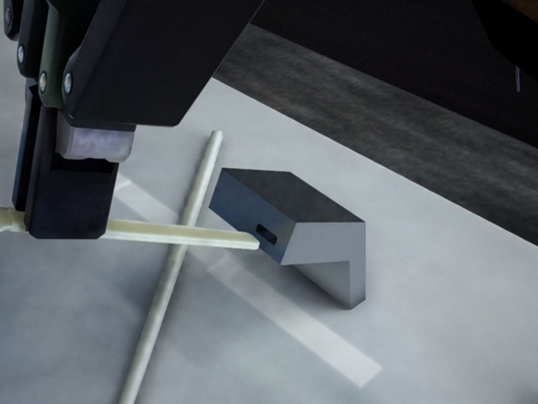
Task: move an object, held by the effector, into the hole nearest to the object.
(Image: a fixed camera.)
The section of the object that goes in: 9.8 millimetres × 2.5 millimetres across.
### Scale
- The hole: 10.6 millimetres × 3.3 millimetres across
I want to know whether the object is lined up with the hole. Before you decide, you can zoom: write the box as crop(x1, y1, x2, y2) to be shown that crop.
crop(160, 170, 280, 290)
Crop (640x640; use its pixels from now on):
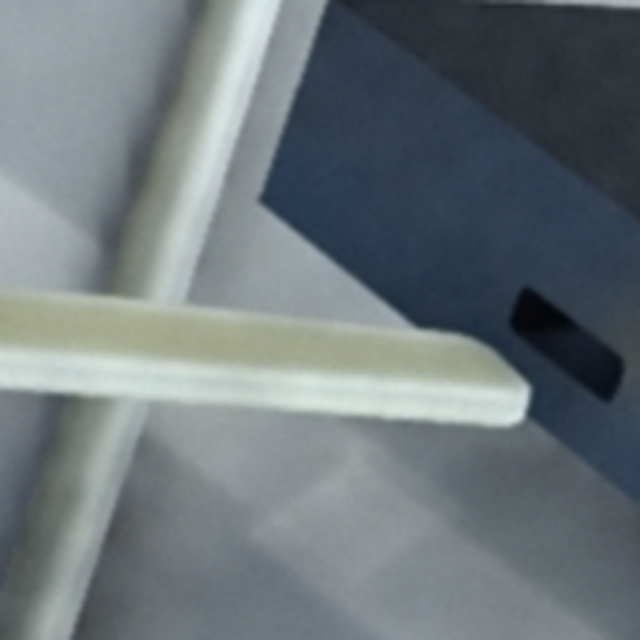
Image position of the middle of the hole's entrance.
[566, 343]
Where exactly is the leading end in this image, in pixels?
[507, 381]
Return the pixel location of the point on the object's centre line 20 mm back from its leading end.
[234, 356]
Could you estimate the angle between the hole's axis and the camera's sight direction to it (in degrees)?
45
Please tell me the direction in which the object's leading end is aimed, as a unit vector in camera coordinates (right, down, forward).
[0.82, 0.10, 0.56]
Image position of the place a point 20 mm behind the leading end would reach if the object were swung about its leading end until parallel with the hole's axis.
[268, 389]
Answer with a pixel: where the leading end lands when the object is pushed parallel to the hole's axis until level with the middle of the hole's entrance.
[553, 380]
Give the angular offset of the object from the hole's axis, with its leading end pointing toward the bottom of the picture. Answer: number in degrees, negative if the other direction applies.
+6
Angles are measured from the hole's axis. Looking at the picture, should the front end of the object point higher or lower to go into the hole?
higher
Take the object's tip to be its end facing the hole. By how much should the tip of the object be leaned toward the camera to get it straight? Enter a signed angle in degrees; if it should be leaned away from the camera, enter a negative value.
-10°
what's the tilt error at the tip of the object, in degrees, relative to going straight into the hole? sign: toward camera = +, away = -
+10°
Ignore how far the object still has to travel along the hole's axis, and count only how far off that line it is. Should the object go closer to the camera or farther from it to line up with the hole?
Closer
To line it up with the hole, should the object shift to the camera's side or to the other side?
the camera's side
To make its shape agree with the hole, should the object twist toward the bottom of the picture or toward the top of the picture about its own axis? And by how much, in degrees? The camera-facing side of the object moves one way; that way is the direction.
2 degrees down
